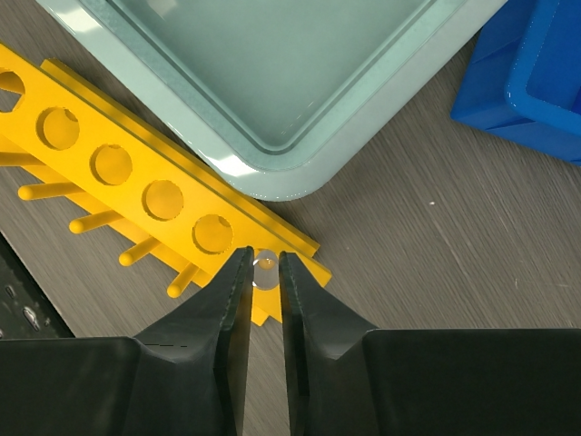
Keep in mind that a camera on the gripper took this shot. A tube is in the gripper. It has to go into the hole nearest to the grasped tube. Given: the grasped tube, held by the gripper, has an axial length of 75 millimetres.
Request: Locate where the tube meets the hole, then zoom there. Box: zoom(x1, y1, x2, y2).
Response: zoom(210, 210, 310, 310)
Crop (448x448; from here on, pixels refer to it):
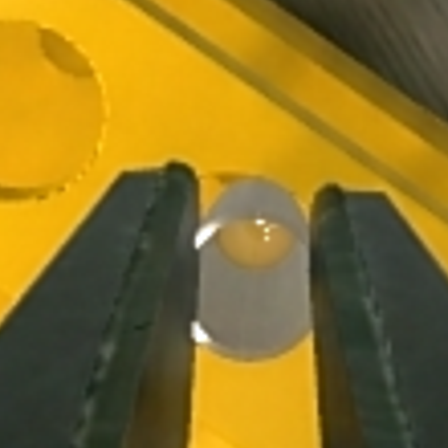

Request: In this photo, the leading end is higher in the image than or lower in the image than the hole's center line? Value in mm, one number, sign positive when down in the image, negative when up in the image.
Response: -5.3

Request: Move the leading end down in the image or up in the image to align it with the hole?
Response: down

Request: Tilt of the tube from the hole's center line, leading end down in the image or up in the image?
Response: down

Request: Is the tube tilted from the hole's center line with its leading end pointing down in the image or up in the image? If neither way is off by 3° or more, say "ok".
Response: down

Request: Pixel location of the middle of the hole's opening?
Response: (231, 261)

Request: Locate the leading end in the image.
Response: (256, 224)

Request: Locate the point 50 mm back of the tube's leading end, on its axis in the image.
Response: (253, 259)

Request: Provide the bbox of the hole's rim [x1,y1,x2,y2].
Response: [141, 174, 320, 347]

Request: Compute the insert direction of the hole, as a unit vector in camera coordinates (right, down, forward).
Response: [-0.04, -0.13, 0.99]

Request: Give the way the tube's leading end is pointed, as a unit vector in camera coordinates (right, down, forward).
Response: [-0.05, 0.04, 1.00]

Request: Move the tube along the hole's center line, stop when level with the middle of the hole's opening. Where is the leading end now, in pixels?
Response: (256, 218)

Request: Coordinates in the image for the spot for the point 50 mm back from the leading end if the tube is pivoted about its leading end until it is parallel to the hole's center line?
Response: (246, 348)
